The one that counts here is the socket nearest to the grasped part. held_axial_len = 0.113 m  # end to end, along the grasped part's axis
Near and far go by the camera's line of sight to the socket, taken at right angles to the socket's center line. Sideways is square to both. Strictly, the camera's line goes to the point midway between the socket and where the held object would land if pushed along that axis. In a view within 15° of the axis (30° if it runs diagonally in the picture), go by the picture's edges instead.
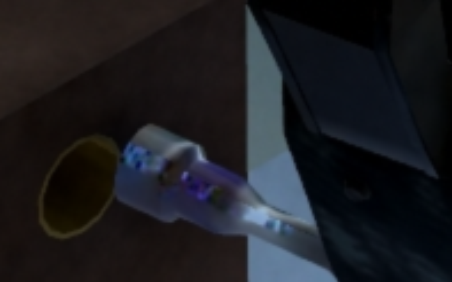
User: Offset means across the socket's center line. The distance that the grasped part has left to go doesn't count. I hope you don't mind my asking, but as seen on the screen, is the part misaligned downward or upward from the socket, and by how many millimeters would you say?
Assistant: Upward, 6.2 mm
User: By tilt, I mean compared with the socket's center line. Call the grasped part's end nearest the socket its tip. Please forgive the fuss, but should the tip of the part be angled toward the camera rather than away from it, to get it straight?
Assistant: No
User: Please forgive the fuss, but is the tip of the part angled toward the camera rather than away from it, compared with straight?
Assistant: Yes
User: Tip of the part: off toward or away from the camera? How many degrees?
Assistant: Toward, 12°
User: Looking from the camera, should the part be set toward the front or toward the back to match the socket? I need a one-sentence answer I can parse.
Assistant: It should be set toward the front.
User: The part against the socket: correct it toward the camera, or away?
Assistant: toward the camera
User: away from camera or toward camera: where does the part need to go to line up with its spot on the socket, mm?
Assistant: toward camera, 2.0 mm
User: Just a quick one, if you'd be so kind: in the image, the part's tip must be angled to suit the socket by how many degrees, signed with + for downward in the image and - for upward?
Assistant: -6°
